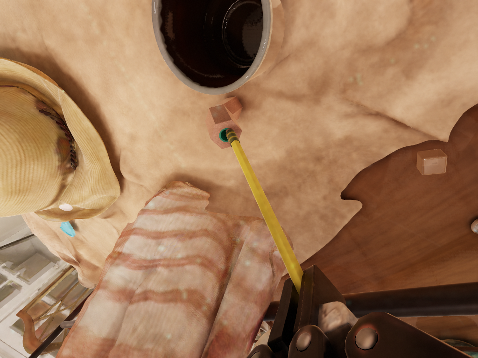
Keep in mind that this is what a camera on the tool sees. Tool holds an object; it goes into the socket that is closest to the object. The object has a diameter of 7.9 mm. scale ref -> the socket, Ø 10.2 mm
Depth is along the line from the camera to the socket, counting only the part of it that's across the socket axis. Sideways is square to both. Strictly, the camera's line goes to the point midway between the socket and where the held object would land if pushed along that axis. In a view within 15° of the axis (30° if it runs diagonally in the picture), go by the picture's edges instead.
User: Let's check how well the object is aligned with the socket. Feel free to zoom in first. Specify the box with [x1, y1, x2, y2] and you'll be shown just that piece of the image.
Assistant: [170, 70, 270, 170]
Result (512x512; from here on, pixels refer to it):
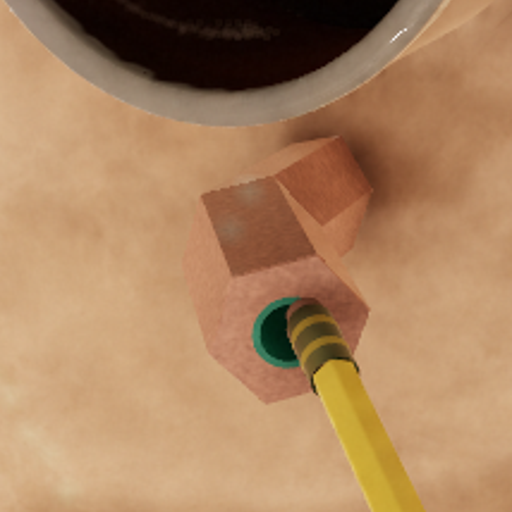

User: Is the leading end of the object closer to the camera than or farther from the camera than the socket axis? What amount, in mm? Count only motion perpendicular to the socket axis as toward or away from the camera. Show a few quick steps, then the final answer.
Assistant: Leading end at x=303, y=310, socket at x=290, y=333
Gap along the axis ≈ 1.2 mm
Pushed straight in, it lands at x=301, y=307
Its miss has a component of 18.5 px closer to the camera
Scale that way ≈ 5.56 px/mm
Offset = 18.5 / 5.56 = 3.3 mm
=> 3.3 mm closer

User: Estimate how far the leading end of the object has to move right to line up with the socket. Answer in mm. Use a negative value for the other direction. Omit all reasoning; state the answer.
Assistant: -3.4

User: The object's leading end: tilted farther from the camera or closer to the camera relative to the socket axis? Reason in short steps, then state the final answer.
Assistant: If it were straight, the object would be seen about 27° from end-on
It's seen about 39° from end-on
Its tail end leans 39 - 27 = 12° farther from the camera, so its leading end points closer to the camera
=> Closer

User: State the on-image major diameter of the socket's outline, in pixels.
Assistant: 63

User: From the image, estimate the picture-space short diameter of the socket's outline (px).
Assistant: 56

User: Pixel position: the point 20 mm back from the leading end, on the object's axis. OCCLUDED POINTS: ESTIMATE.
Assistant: x=339, y=387

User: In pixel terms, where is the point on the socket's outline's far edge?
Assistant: x=302, y=358

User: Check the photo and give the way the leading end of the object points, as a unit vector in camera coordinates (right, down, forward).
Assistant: [-0.30, -0.72, 0.63]

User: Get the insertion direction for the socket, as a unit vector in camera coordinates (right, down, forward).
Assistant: [-0.24, -0.60, 0.77]

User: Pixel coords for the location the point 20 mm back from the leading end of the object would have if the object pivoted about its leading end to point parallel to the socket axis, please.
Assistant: x=331, y=367

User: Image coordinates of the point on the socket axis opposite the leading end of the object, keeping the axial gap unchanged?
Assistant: x=292, y=336
